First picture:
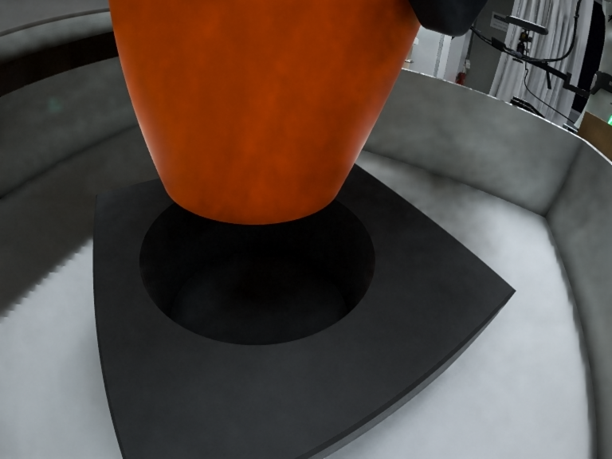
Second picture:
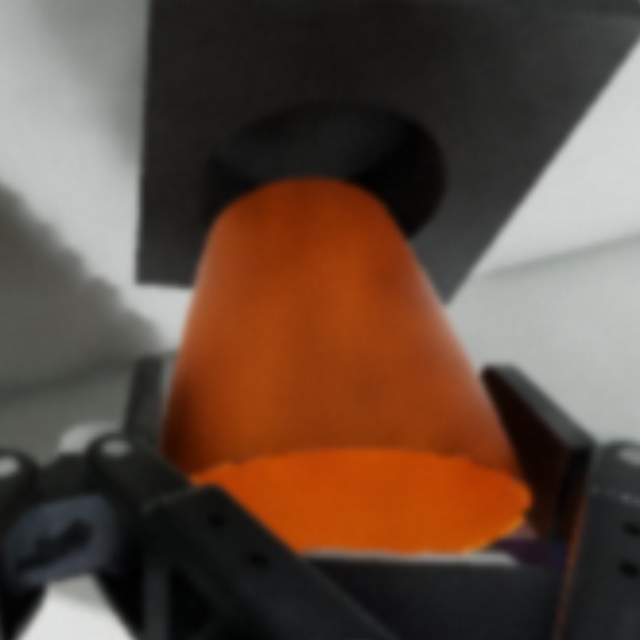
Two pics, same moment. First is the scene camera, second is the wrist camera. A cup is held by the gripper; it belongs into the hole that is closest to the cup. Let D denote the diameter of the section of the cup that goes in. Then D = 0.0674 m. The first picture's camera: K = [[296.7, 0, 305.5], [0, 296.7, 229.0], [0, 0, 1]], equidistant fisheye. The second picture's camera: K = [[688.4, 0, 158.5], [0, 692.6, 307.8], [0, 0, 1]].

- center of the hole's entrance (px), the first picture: (256, 238)
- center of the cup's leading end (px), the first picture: (252, 172)

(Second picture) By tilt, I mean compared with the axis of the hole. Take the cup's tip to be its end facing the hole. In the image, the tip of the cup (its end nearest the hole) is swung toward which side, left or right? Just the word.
left

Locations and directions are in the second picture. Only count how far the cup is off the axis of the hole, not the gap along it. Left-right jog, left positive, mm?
-6.6 mm

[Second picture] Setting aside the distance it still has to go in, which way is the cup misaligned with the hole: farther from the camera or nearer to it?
Nearer

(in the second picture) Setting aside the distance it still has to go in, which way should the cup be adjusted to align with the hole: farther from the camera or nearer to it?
Farther
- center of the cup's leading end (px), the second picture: (297, 242)
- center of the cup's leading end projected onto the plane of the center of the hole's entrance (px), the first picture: (252, 223)
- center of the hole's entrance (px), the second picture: (317, 199)
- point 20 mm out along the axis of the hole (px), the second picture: (322, 252)
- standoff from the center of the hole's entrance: 18.6 mm
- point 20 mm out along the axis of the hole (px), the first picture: (256, 180)

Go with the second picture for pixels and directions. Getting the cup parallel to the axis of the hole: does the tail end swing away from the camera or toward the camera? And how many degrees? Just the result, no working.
1 degree away
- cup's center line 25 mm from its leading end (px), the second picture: (306, 315)
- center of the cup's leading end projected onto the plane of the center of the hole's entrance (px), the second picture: (294, 193)
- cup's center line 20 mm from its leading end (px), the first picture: (256, 104)

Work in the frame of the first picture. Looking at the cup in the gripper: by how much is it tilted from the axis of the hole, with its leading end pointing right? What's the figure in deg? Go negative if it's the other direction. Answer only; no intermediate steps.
-2

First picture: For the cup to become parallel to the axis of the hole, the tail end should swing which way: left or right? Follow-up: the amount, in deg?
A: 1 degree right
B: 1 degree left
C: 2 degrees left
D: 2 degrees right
C
